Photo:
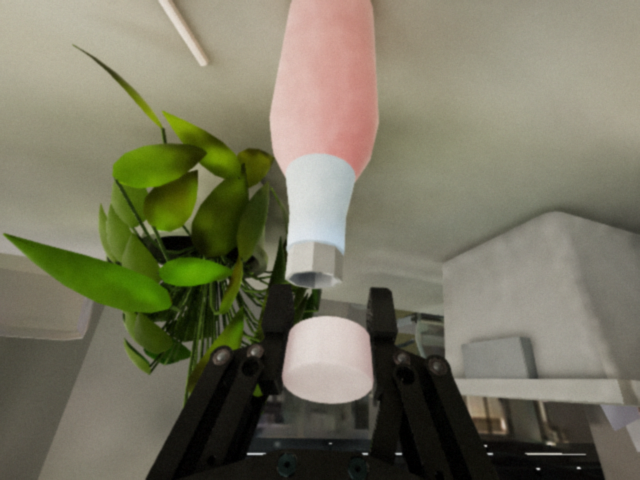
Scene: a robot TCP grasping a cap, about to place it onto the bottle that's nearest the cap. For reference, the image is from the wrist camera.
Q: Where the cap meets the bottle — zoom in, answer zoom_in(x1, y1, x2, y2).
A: zoom_in(250, 220, 430, 400)
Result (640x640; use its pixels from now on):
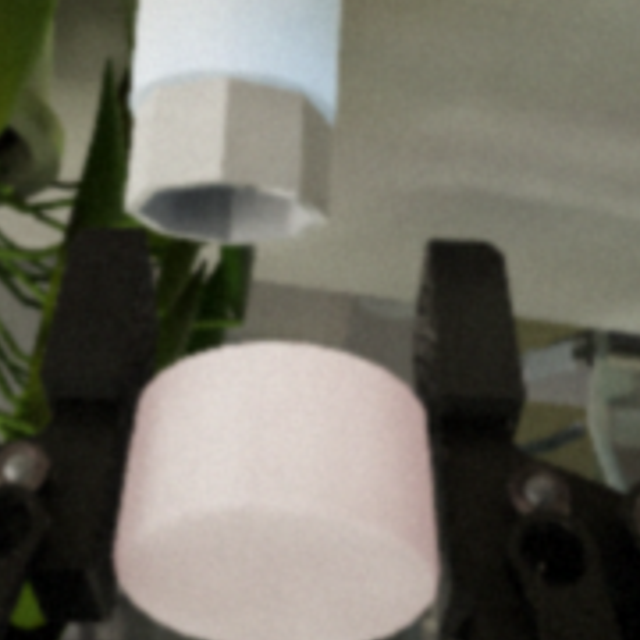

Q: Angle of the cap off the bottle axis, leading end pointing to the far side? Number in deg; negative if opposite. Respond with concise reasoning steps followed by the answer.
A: If it were straight, the cap would be seen about 83° from end-on
It's seen about 59° from end-on
Its back end leans 83 - 59 = 24° to the near side, so its leading end points to the far side
=> +24

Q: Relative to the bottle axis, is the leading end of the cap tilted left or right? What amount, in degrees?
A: 1° right

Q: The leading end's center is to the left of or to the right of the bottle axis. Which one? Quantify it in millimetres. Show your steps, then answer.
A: Leading end at (280, 430), bottle at (226, 215)
Gap along the axis ≈ 25.6 mm
Pushed straight on, it lands at (290, 193)
Its miss has a component of 62.6 px right
Scale that way ≈ 8.52 px/mm
Offset = 62.6 / 8.52 = 7.3 mm
=> 7.3 mm right

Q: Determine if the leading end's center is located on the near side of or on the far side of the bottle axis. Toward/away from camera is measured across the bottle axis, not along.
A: near side

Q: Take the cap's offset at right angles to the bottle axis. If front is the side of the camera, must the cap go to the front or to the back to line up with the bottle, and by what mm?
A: To the back, 9.1 mm.

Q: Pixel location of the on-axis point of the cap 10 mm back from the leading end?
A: (277, 524)

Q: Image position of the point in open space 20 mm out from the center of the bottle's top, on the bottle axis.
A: (214, 384)
